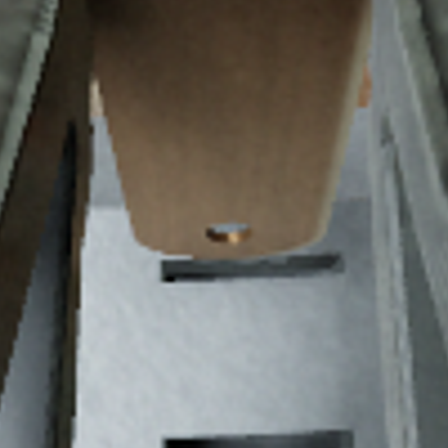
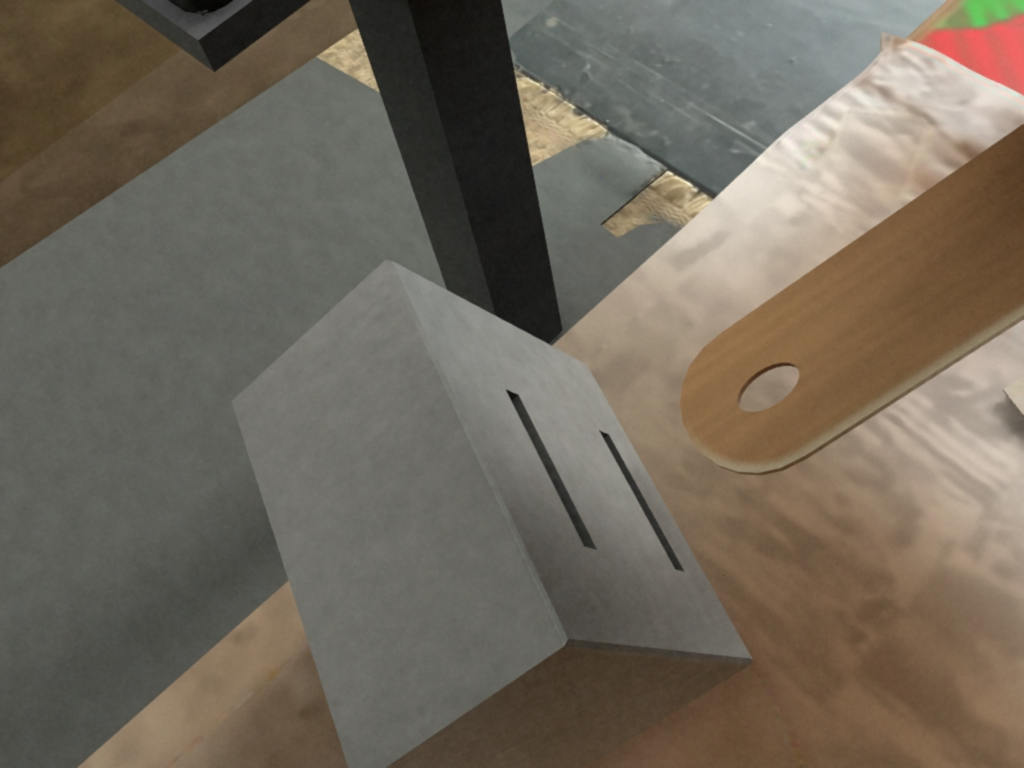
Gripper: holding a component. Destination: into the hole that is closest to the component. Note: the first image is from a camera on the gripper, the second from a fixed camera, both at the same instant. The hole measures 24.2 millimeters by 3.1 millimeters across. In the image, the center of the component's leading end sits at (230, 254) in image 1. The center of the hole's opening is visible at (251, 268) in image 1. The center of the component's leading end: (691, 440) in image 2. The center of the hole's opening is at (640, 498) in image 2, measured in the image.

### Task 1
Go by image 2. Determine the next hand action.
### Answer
Swing the component's rear end 2 deg toward the top of the picture and 6 deg nearer to the camera, pivoting on its leading end. Shift the component 2 mm toward the bottom of the picture and 2 mm nearer to the camera. Then guide it straight in.
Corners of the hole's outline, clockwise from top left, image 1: (159, 260), (342, 252), (344, 274), (159, 281)
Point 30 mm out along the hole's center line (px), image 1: (258, 237)
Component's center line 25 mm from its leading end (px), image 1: (230, 200)
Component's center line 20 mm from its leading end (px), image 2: (812, 360)
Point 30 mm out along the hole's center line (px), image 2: (813, 373)
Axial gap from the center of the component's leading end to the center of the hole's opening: 11 mm
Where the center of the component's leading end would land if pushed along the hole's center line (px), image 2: (633, 482)
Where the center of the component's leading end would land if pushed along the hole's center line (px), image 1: (229, 264)
